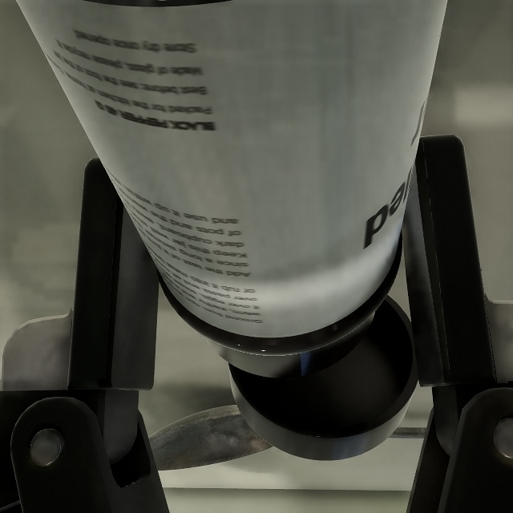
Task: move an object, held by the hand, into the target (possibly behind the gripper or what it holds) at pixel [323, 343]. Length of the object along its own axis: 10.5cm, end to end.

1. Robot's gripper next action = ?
Tilt the object's rear end 4° to the right and 10° away from the viewer, pivoting on its leading end. Shift the object 10 mm to the right and 3 mm toward the viewer. Then slide it straight in.
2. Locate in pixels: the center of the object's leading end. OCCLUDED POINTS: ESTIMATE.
(283, 288)
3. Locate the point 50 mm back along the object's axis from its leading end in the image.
(258, 118)
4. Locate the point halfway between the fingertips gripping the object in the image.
(270, 155)
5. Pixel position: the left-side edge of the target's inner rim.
(235, 336)
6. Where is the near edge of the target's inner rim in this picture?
(320, 428)
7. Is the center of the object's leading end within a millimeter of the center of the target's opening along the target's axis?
No
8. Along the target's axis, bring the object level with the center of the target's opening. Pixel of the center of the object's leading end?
(282, 329)
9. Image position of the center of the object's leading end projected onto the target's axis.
(327, 303)
